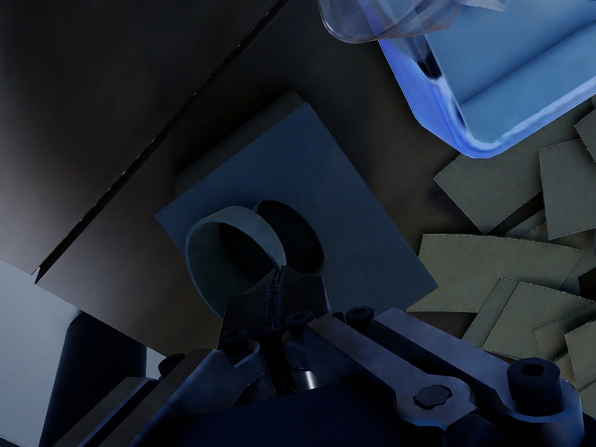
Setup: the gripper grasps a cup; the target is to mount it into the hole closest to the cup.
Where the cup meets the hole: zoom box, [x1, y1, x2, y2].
[90, 90, 340, 340]
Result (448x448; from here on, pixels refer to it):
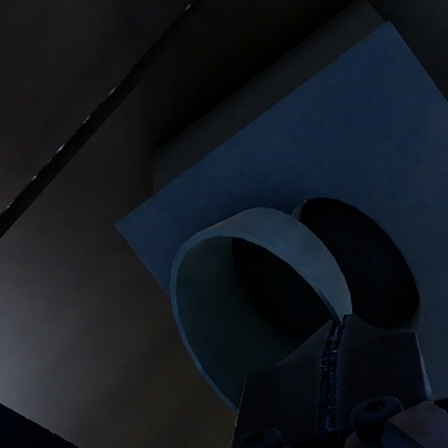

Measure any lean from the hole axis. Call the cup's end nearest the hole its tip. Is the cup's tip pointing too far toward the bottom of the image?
No

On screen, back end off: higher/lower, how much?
Lower, 3°

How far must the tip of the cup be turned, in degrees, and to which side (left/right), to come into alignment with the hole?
2 degrees, right

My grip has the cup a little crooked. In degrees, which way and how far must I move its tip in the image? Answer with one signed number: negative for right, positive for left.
-2°

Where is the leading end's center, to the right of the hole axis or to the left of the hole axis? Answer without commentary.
left

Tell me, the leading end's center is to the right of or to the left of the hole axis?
left

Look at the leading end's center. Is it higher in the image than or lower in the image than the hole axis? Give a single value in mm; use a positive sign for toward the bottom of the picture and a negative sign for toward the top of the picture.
-1.7

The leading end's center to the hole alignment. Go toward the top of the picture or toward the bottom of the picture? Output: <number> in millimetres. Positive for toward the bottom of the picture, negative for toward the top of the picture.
1.7
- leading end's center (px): (291, 277)
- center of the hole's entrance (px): (352, 278)
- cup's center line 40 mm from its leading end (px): (270, 328)
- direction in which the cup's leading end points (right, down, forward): [0.02, -0.20, 0.98]
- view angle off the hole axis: 11°
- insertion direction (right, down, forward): [0.04, -0.14, 0.99]

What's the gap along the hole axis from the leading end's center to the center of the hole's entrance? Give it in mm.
Hard to tell from nearly end-on: probably 0 to 17 mm. A look from the side would settle it.
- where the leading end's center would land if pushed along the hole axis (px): (296, 270)
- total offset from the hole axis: 13.2 mm
